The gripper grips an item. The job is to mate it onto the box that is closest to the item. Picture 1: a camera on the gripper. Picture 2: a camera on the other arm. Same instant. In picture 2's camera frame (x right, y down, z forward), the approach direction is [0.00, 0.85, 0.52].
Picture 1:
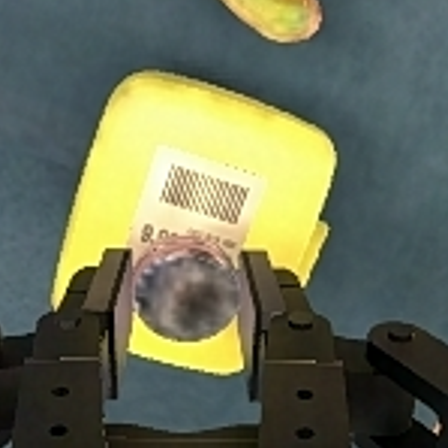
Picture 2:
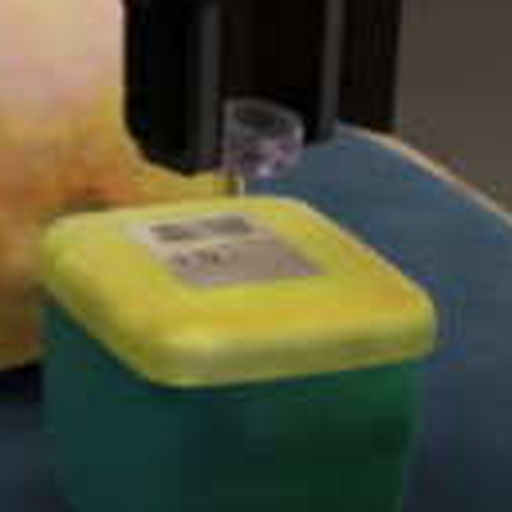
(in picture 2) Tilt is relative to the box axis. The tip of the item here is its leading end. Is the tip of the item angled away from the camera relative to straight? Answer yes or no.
yes

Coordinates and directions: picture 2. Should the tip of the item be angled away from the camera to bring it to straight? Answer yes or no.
no
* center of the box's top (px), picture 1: (189, 244)
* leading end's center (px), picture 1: (185, 283)
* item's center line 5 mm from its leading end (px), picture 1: (184, 292)
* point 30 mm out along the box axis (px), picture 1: (190, 290)
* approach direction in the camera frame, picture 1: [0.01, -0.24, 0.97]
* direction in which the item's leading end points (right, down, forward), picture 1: [0.03, -0.30, 0.95]
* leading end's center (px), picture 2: (236, 154)
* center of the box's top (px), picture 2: (231, 251)
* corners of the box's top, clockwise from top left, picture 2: (55, 215), (284, 190), (418, 289), (172, 319)
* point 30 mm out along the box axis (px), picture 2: (238, 123)
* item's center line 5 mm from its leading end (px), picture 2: (237, 133)
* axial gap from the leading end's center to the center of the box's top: 0.0233 m
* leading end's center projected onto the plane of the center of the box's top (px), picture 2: (230, 254)
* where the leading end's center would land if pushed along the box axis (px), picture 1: (184, 248)

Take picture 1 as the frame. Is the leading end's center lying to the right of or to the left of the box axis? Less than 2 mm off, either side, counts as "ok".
ok
